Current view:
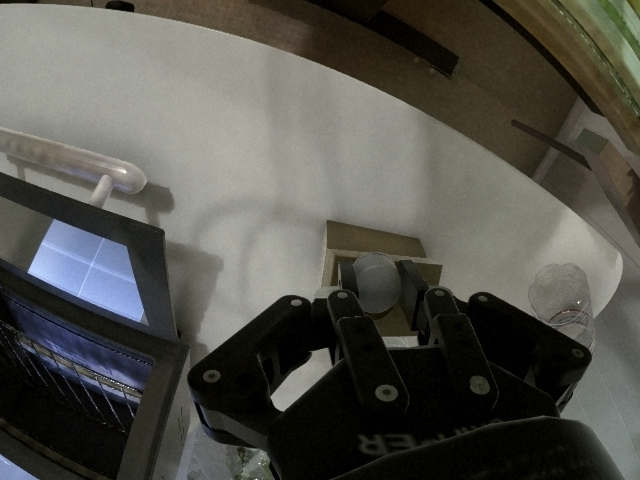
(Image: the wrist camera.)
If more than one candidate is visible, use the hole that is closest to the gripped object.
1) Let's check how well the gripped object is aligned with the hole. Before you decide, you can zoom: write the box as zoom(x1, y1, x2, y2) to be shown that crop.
zoom(270, 170, 440, 340)
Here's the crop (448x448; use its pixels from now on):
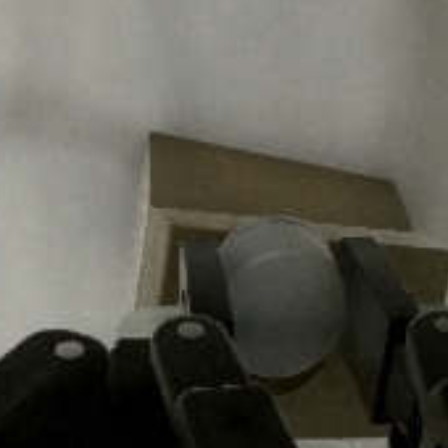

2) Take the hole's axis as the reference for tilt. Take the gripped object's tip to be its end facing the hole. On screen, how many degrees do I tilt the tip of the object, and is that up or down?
9°, down

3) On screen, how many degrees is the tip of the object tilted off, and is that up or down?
9°, up

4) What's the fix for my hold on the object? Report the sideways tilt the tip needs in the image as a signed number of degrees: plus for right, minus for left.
-13°

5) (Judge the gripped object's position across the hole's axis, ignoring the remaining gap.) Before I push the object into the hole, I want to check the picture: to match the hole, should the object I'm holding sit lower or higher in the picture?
lower

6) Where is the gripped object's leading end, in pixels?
(271, 279)

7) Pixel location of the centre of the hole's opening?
(281, 335)

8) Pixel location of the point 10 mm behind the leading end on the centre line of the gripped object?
(278, 300)

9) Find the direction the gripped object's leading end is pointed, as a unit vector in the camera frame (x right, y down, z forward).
[0.02, -0.32, 0.95]

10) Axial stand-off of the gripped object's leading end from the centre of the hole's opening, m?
0.009 m

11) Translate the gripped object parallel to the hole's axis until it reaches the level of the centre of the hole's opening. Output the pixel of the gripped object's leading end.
(258, 269)

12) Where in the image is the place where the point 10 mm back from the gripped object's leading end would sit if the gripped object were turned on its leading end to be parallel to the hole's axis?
(289, 293)
